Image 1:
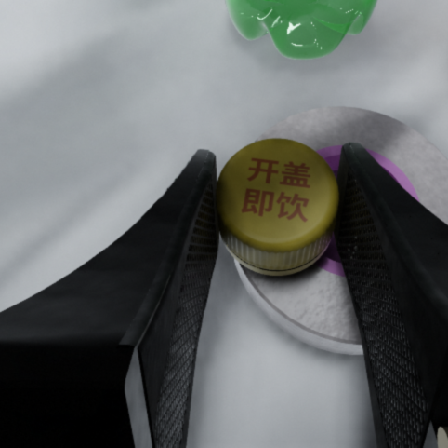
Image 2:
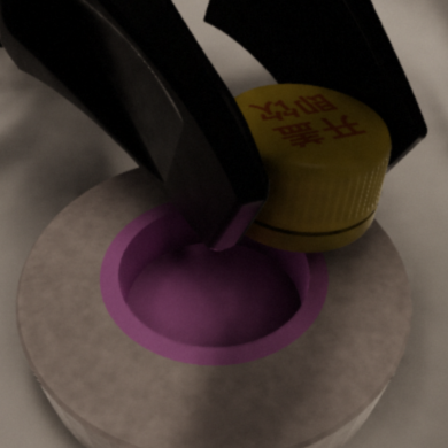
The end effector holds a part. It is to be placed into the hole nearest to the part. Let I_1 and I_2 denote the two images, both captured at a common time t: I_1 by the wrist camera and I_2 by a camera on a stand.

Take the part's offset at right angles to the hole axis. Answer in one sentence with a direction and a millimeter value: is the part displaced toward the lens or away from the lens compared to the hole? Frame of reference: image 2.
It is displaced 17 mm away from the lens.
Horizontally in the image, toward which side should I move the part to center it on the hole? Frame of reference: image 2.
The left.
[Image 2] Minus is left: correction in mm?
-14 mm
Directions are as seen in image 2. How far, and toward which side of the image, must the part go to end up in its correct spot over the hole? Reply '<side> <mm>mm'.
left 14mm
